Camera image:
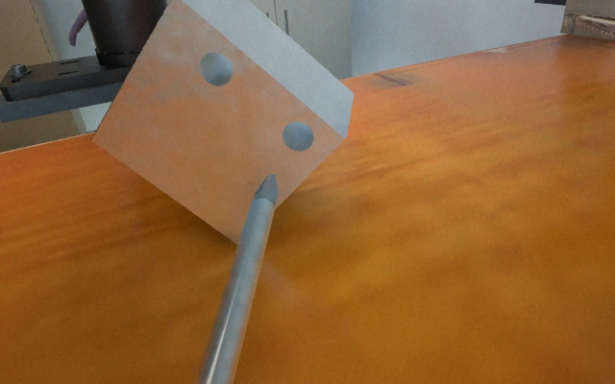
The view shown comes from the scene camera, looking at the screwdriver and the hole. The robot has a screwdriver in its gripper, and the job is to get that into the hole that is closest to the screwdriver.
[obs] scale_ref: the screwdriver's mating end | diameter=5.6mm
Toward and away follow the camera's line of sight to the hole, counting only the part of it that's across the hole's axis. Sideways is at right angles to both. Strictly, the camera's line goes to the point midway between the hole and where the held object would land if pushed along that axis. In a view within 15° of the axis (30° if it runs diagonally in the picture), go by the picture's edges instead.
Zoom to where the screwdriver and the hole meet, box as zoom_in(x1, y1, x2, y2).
zoom_in(170, 90, 340, 260)
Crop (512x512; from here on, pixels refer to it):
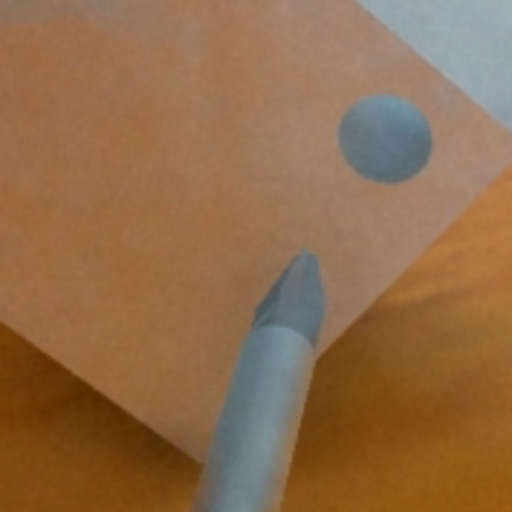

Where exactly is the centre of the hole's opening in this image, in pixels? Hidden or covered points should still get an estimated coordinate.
(385, 140)

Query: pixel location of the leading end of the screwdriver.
(305, 255)

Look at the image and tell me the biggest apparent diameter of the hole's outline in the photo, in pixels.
96 px

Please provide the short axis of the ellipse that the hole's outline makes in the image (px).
87 px

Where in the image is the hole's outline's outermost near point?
(403, 99)

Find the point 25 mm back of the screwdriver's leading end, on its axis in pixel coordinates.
(246, 467)

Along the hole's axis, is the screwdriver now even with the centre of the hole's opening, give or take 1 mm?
No

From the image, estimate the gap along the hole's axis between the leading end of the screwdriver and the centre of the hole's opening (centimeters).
2.56 cm

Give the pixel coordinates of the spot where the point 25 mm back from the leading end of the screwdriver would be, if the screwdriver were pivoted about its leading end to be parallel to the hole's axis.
(223, 435)

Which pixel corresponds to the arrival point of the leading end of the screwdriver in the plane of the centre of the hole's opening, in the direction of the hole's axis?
(361, 133)

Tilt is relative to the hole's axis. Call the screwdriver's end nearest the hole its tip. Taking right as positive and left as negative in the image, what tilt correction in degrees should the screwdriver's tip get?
5°

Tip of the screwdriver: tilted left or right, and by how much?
Left by 5°

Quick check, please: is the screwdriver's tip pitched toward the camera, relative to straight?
Yes

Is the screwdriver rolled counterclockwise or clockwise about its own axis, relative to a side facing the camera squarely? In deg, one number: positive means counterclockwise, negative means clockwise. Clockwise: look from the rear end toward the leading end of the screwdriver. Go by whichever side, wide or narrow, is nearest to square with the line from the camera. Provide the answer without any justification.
-23
